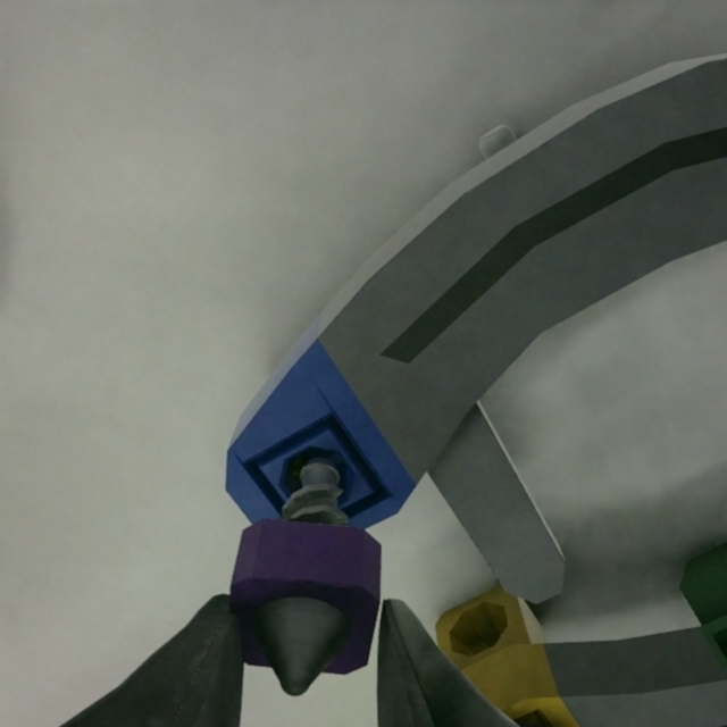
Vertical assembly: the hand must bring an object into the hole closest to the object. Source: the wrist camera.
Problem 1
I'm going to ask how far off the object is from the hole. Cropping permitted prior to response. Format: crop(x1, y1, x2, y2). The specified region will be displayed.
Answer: crop(210, 360, 430, 580)
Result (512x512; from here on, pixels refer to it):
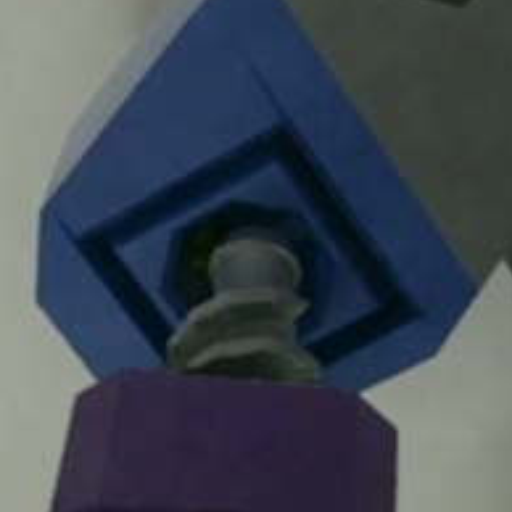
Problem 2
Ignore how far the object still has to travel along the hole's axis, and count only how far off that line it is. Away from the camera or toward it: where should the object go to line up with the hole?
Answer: Away from it
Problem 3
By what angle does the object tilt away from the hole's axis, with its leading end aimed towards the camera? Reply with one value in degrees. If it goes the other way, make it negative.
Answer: 14
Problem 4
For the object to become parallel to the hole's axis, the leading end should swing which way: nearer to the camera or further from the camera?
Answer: further
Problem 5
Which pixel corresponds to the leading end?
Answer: (257, 248)
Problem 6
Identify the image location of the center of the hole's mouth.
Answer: (248, 278)
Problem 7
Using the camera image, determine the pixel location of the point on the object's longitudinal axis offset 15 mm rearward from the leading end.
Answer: (240, 392)
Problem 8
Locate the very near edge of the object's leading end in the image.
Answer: (260, 218)
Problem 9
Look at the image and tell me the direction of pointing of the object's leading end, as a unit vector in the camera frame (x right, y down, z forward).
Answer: [0.04, -0.57, 0.82]
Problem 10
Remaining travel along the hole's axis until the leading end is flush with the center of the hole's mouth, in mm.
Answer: 1 mm
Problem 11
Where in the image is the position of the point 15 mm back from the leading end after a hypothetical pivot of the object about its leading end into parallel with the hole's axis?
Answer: (245, 353)
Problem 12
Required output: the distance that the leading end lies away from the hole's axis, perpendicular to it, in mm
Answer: 4
